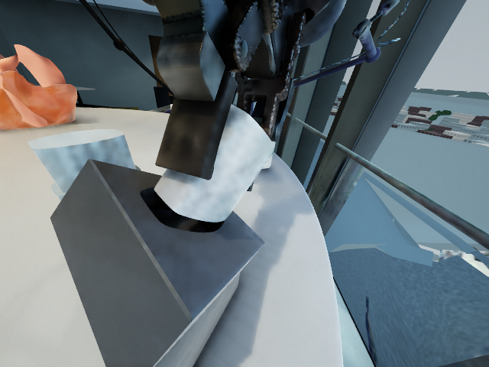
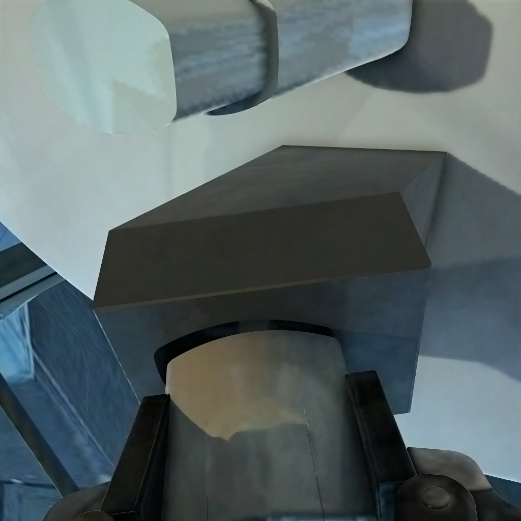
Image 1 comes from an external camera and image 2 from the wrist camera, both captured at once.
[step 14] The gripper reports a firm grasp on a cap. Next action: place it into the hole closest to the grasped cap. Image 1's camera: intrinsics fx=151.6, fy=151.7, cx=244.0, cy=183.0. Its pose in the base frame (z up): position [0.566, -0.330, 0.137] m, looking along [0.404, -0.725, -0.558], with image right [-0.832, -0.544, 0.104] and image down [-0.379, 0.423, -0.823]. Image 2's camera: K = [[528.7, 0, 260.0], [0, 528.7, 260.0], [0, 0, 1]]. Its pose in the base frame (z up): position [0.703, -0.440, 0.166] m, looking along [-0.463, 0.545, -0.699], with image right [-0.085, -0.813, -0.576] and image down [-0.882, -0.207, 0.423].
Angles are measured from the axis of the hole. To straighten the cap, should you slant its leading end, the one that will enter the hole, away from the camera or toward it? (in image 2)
toward
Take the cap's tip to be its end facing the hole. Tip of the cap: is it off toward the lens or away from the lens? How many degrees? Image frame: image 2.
Away from the lens, 4°
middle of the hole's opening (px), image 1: (192, 207)
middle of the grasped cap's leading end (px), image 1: (198, 203)
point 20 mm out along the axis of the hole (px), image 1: (216, 176)
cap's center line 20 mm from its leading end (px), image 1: (220, 171)
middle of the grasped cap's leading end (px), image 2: (256, 370)
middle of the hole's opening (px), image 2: (247, 361)
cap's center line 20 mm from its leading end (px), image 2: (261, 439)
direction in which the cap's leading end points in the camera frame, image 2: [-0.07, -0.63, 0.78]
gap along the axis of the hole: 3 mm
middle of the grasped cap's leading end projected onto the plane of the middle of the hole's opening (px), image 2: (255, 361)
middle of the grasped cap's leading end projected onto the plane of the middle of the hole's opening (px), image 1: (195, 207)
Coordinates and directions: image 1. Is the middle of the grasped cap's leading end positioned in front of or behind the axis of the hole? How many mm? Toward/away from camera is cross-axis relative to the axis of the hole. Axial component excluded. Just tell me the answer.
2 mm behind
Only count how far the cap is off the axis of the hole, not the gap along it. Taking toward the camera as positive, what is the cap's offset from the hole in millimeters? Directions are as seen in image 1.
-2 mm
